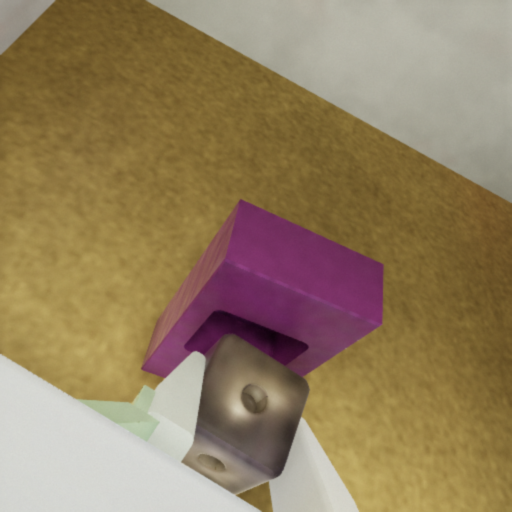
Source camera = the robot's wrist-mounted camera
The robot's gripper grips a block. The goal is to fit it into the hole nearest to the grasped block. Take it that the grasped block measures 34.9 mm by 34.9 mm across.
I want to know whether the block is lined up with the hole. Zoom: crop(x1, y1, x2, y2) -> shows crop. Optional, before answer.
crop(90, 252, 350, 512)
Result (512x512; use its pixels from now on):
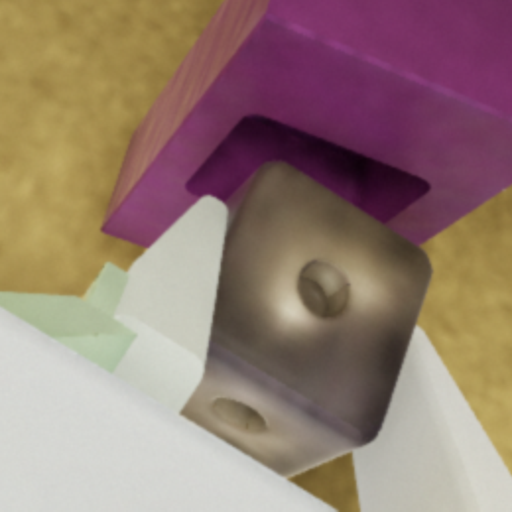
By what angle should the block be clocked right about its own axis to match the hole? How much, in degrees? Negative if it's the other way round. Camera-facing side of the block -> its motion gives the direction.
-1
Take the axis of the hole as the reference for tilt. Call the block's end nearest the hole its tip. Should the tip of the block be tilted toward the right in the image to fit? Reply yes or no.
no
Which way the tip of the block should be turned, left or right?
It should be turned to the left.
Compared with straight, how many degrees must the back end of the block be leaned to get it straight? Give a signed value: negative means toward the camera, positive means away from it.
+6°
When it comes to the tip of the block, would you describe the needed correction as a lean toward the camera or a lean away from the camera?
Toward
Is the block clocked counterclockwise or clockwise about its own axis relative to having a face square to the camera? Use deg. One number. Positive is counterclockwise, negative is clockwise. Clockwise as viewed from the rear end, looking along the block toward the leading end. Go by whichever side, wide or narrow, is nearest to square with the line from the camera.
-15
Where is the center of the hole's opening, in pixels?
(302,187)
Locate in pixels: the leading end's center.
(316,236)
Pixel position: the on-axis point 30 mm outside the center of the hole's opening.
(270,345)
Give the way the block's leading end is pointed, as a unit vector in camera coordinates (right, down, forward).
[0.34, -0.66, 0.67]
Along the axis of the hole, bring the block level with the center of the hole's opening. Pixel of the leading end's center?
(324,191)
